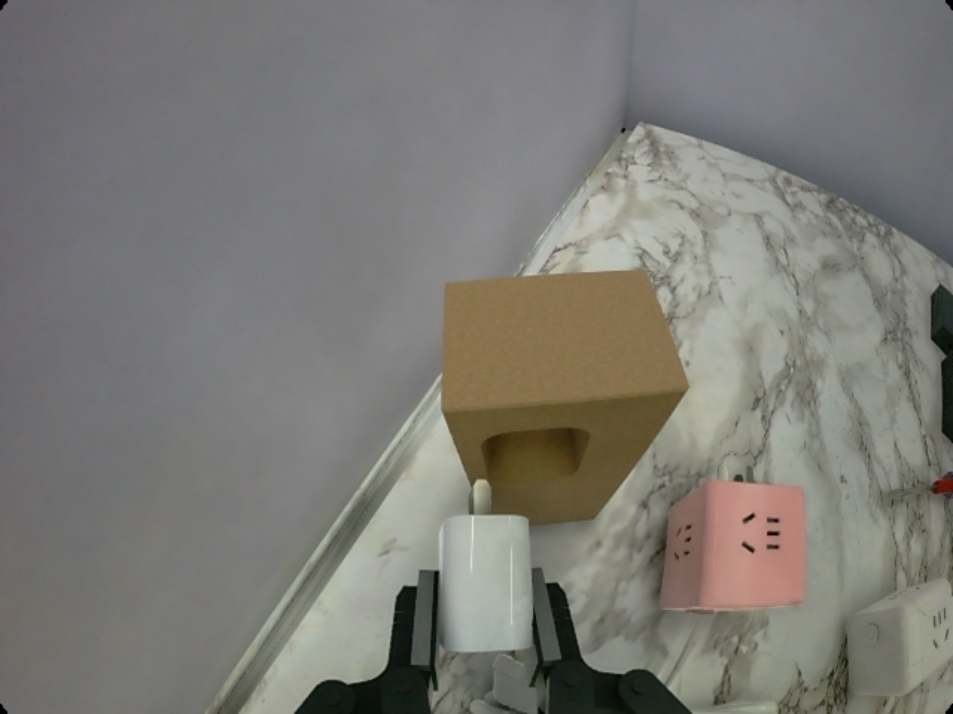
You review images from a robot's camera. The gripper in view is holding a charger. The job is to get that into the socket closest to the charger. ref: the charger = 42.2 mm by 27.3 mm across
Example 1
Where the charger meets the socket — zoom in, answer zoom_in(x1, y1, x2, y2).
zoom_in(330, 344, 700, 714)
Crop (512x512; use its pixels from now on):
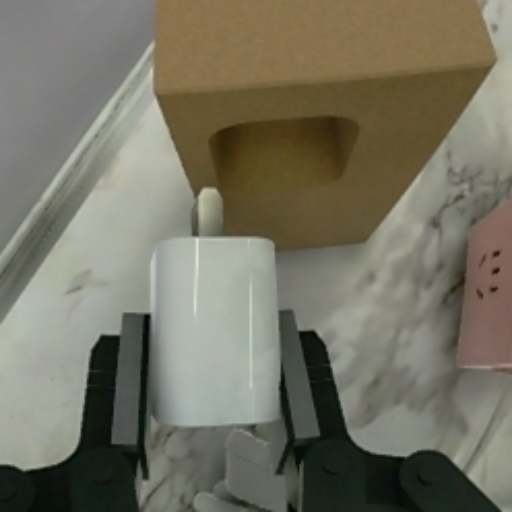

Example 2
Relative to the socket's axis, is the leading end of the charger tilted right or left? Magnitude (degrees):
0 degrees

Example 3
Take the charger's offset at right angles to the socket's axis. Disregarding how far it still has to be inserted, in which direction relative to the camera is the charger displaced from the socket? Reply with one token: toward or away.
away

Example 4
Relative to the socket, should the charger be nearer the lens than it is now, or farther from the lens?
Nearer

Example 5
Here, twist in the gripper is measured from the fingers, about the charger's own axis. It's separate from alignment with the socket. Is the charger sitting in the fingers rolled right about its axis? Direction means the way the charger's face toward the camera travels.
Yes

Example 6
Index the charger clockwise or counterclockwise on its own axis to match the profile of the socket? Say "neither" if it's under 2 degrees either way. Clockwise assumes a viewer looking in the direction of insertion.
Counterclockwise

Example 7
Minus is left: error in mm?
-19 mm

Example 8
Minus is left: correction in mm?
19 mm

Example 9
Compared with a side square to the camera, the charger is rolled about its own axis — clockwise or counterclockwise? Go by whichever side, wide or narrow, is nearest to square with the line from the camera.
Clockwise

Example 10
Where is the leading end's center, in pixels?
(205, 195)

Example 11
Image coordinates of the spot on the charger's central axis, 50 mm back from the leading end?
(210, 387)

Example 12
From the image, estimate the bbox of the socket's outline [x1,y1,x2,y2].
[208, 115, 360, 192]

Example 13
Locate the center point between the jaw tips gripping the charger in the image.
(207, 353)

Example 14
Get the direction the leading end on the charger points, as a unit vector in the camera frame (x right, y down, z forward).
[-0.02, -0.82, 0.58]

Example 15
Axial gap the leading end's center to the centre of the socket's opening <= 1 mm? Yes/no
Yes

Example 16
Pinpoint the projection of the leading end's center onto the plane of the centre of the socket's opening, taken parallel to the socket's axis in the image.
(205, 194)

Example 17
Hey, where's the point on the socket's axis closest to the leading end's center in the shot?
(283, 162)
